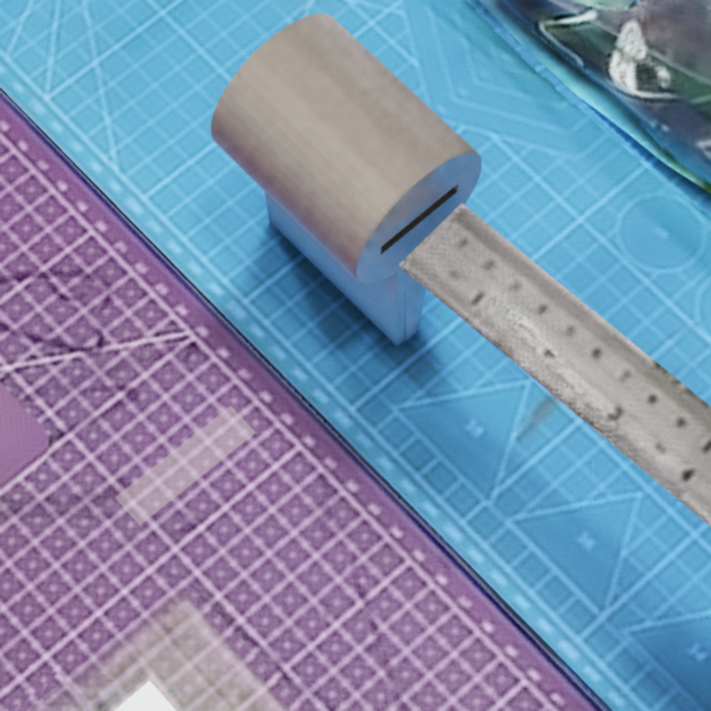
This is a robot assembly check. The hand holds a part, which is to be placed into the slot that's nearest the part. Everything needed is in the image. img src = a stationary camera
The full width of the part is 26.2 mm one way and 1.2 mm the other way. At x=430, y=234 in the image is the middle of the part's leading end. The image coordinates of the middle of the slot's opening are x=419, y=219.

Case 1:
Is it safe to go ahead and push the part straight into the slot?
No. Swing the part's tail end 4° down in the image, pivoting on its leading end. Then guide it straight in.

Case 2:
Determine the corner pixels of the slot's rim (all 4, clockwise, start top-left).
x=381, y=246, x=458, y=183, x=457, y=191, x=380, y=254

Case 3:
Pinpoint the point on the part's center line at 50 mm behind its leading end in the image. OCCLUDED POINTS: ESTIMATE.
x=565, y=345

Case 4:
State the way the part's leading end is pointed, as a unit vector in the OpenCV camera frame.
[-0.73, -0.63, 0.26]

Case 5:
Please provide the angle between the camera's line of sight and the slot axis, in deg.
72°

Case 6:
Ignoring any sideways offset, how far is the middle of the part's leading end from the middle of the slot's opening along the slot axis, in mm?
5.6 mm

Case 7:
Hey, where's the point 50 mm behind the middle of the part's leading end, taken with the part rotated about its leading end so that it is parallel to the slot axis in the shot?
x=556, y=353

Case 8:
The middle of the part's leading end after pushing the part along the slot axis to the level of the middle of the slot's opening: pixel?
x=416, y=221
